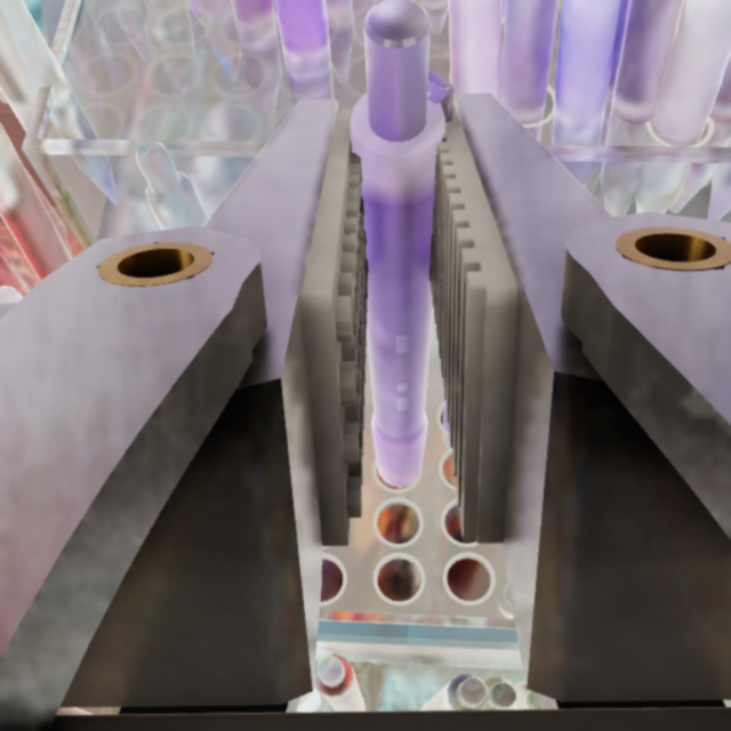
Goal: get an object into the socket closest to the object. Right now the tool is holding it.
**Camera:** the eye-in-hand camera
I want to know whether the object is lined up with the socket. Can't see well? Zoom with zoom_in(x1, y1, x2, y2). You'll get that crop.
zoom_in(330, 410, 480, 560)
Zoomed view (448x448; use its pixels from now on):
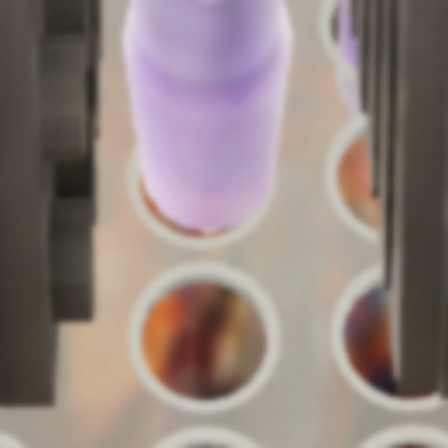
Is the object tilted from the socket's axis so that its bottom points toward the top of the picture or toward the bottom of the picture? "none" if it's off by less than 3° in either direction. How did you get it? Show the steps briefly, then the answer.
Bottom at (208, 225)
30 mm back along its center line: (207, 106)
If it were straight, that would be at (208, 106)
The difference has a component of 0.2 px toward the bottom of the picture
At about 13.17 px/mm, that's 0.2 / 13.17 = 0.0 mm
Its tail end leans asin(0.0 / 30) = 0° that way
Final answer: none
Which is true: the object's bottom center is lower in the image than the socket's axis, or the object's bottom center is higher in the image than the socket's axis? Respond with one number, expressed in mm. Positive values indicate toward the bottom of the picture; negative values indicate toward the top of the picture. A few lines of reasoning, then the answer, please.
Bottom at (208, 225), socket at (204, 336)
Gap along the axis ≈ 21.5 mm
Pushed straight in, it lands at (208, 292)
Its miss has a component of 43.8 px toward the top of the picture
Scale that way ≈ 10.87 px/mm
Offset = 43.8 / 10.87 = 4.0 mm
Final answer: -4.0
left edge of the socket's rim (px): (139, 336)
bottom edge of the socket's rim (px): (205, 400)
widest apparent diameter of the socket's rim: 128 px
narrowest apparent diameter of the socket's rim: 125 px
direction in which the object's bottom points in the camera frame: [0.04, 0.42, 0.91]
